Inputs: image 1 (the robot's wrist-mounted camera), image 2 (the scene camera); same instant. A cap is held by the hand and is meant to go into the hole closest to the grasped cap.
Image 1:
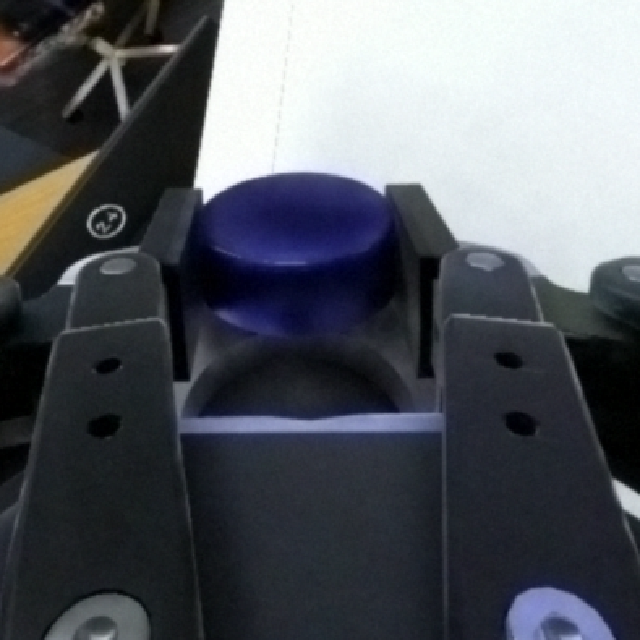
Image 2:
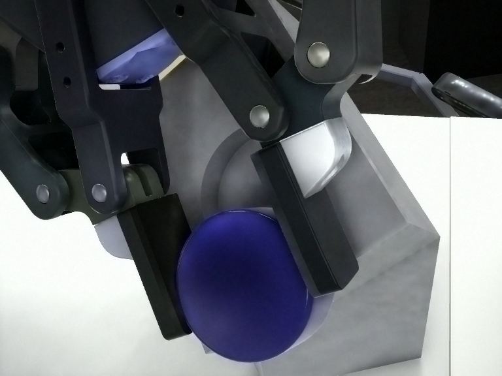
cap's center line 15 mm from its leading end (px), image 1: (295, 215)
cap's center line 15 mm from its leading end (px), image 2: (240, 287)
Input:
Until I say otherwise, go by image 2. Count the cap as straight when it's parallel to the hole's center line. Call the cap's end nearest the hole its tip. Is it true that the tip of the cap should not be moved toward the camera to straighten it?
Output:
No
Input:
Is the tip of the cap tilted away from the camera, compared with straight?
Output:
Yes
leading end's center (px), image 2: (266, 278)
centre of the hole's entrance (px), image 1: (298, 420)
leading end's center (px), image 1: (296, 277)
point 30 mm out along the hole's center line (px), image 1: (295, 308)
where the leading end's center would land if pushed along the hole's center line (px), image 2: (277, 279)
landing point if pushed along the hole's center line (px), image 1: (297, 297)
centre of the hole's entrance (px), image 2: (257, 187)
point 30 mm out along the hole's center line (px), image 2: (199, 166)
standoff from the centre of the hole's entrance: 6.1 mm
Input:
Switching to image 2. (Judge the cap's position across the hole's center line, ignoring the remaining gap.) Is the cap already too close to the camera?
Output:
Yes
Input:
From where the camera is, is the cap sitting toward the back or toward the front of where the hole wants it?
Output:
front
